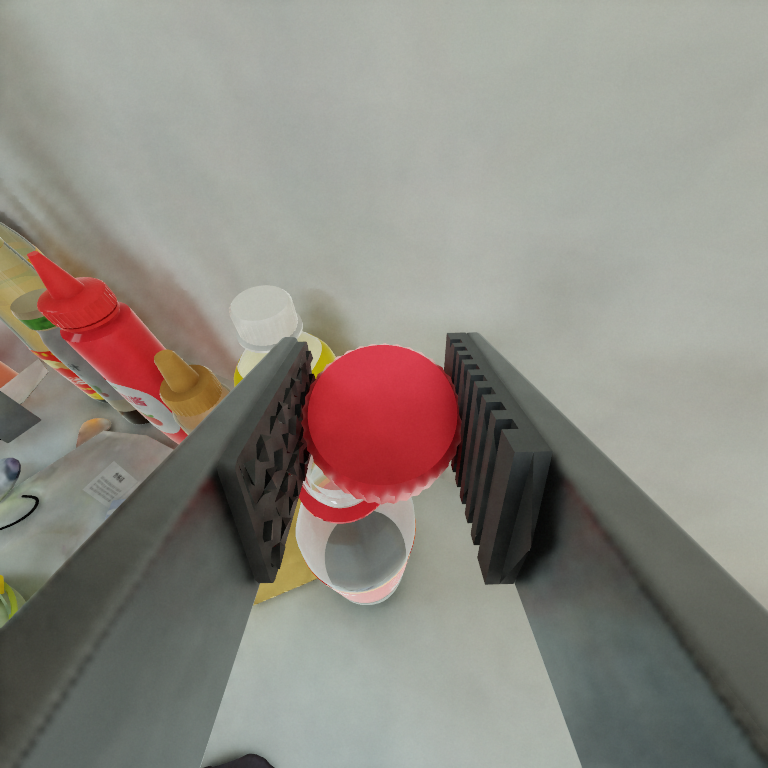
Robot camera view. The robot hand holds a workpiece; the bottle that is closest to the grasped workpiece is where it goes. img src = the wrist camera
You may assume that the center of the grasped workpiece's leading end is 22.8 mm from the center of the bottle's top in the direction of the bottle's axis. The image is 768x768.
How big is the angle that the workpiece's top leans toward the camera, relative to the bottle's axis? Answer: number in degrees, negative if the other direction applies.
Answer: 11

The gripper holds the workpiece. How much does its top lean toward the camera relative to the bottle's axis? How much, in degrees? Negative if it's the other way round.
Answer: 11

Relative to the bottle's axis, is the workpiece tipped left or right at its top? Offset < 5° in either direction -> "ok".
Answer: ok

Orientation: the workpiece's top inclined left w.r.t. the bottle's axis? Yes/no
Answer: yes

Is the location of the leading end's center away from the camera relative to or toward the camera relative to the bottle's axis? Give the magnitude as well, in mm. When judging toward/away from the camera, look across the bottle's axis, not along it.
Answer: 8.4 mm toward

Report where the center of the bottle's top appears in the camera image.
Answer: [338, 452]

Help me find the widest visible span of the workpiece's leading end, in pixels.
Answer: 134

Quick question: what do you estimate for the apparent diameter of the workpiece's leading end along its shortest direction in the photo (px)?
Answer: 129

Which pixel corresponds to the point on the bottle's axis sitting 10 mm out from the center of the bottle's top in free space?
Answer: [334, 437]

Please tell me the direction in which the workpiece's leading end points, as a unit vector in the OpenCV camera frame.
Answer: [0.01, 0.44, 0.90]

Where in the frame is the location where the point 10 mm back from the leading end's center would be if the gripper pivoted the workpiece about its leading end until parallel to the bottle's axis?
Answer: [383, 410]

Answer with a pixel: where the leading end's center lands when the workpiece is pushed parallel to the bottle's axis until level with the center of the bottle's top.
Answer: [383, 472]
